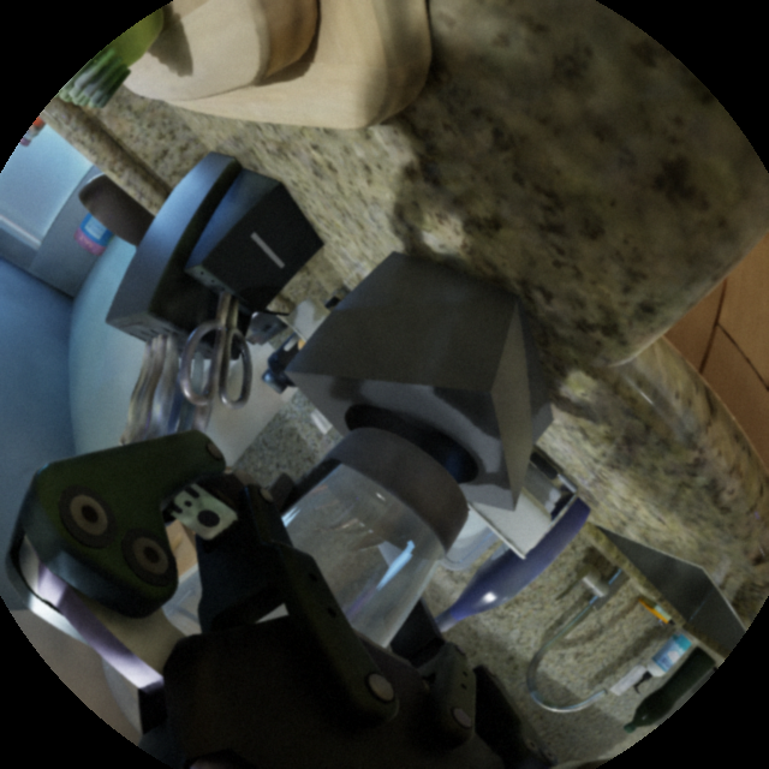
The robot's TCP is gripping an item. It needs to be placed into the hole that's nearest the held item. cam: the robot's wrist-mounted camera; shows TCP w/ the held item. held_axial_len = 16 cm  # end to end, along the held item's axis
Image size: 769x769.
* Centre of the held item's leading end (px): (406, 478)
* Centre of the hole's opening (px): (408, 450)
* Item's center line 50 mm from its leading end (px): (343, 555)
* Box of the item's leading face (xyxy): [352, 425, 469, 521]
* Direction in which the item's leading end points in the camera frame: [0.60, -0.58, 0.55]
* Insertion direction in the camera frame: [0.44, -0.76, 0.48]
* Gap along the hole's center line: 16.6 mm
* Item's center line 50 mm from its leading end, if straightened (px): (361, 567)
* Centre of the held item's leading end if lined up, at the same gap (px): (396, 476)
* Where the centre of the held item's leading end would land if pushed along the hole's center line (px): (419, 451)
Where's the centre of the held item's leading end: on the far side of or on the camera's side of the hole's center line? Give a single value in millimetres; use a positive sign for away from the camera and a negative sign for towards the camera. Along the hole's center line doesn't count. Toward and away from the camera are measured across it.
-5.8
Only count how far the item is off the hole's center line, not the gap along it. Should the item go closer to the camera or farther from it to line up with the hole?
Farther
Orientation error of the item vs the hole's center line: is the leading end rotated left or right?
Right
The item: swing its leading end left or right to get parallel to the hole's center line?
Left
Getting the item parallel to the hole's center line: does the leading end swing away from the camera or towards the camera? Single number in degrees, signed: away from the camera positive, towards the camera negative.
-9
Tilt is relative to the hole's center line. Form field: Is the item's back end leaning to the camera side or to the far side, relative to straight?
The back end leans 9° to the camera side.
